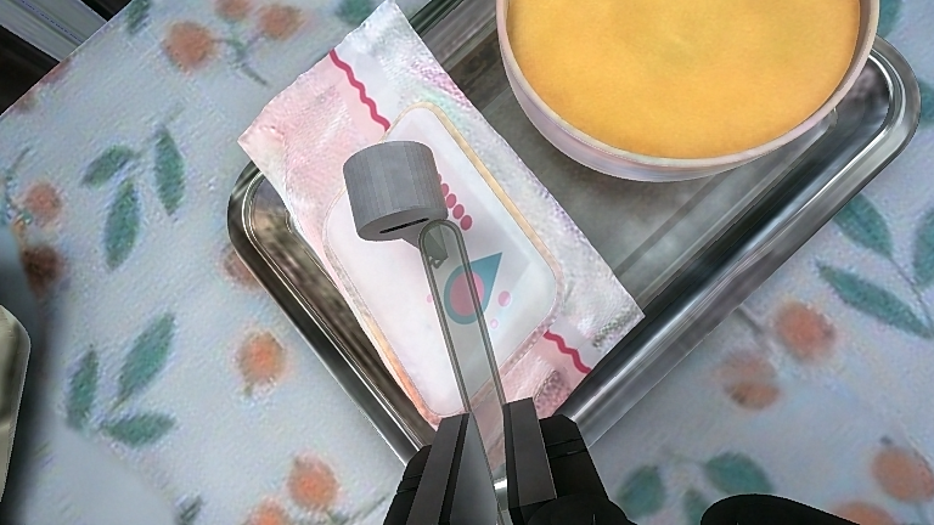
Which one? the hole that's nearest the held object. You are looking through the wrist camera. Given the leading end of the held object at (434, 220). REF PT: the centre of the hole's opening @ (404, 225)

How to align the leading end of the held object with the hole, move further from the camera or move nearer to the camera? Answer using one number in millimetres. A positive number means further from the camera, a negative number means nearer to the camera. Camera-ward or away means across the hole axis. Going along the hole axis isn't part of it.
0.6

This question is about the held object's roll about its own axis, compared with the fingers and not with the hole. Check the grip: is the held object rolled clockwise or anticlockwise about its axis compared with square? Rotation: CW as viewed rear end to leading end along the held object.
Anticlockwise

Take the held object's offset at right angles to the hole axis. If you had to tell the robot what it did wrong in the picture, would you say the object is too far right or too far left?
I'd say it's too far right.

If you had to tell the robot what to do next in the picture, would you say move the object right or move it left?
I'd say move it left.

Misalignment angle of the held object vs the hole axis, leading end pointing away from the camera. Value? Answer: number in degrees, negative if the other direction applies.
-10.3

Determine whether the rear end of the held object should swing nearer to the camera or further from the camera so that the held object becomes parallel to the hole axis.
Nearer

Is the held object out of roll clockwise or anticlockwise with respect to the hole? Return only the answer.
Anticlockwise

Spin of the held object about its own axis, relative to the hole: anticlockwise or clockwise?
Anticlockwise

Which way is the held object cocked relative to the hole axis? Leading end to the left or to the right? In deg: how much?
Left, 1.4 deg
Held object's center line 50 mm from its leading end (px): (495, 436)
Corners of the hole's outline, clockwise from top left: (378, 231), (427, 217), (429, 220), (381, 234)
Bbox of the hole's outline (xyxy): [378, 217, 429, 234]
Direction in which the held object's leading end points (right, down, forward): [-0.27, -0.96, -0.01]
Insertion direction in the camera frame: [-0.26, -0.95, 0.17]

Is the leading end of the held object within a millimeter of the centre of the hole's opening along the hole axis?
Yes
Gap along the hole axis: 0.5 mm
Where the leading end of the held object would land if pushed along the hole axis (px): (433, 217)
